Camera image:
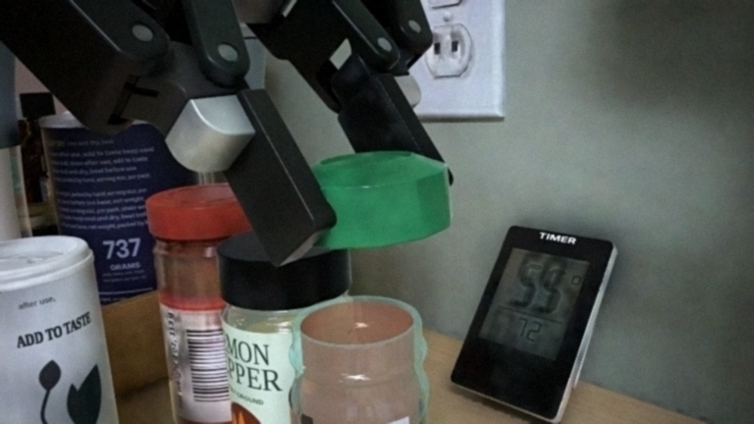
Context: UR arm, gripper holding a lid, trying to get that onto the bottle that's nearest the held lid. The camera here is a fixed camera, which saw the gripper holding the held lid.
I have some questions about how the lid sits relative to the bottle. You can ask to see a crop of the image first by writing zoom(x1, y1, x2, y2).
zoom(190, 64, 550, 424)
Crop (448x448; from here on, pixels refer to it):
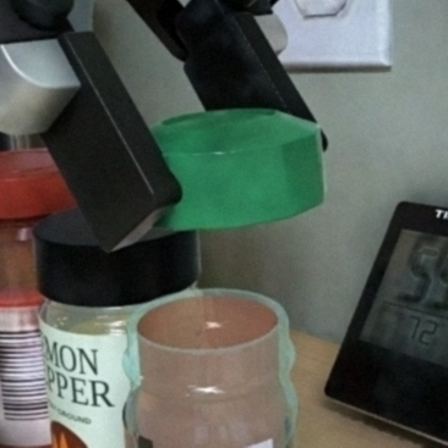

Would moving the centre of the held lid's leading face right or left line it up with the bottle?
Left

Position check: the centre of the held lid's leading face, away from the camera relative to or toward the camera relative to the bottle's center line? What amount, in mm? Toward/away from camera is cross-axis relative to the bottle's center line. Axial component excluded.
3 mm toward

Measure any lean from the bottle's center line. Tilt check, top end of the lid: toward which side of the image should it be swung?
Right

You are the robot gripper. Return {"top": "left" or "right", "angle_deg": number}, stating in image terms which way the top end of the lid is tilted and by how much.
{"top": "left", "angle_deg": 3}

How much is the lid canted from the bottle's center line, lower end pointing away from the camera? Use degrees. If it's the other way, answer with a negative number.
-1

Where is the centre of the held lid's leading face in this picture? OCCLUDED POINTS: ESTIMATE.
(226, 202)

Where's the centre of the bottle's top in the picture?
(207, 317)

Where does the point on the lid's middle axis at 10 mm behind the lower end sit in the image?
(221, 154)

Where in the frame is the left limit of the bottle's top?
(125, 321)

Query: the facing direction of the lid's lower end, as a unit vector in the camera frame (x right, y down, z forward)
[0.09, 0.97, 0.21]

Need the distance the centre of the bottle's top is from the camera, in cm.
17.0 cm

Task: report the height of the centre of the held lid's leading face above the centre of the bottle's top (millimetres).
26

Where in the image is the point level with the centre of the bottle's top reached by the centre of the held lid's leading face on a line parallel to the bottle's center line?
(231, 322)
